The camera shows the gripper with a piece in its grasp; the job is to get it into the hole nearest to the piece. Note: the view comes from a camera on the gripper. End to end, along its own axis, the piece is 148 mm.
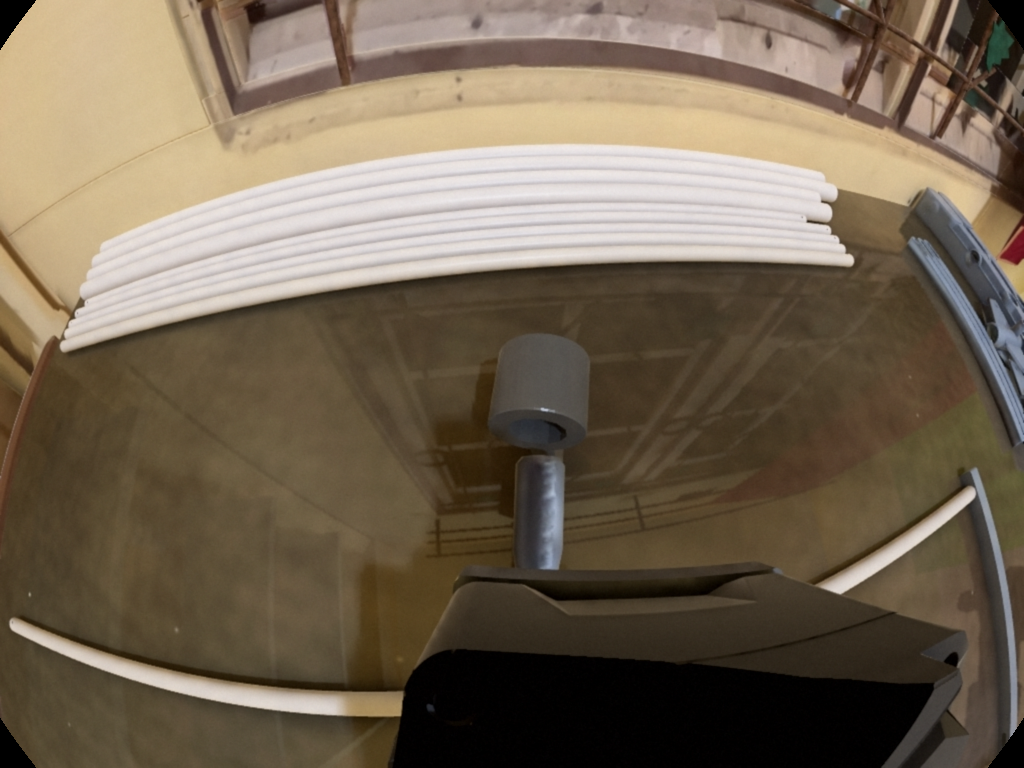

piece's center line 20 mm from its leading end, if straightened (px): (534, 513)
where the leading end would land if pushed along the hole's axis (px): (542, 434)
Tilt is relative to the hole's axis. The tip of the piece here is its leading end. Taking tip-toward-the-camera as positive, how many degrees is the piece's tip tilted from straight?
13 degrees
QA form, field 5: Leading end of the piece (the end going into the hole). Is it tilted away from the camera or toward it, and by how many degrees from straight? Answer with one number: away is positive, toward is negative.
-13°
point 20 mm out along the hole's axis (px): (530, 486)
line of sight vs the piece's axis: 83°
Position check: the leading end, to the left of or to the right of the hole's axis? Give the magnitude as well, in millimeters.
2 mm right
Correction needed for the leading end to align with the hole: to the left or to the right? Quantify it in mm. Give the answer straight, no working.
2 mm left
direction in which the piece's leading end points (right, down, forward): [0.03, -0.95, 0.30]
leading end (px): (540, 457)
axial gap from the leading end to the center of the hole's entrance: 9 mm
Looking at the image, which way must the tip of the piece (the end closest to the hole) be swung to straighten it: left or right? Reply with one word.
right
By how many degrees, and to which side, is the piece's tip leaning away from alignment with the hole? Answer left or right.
5 degrees, left
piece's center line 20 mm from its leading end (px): (539, 515)
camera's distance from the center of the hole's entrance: 14.8 cm
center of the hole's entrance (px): (536, 431)
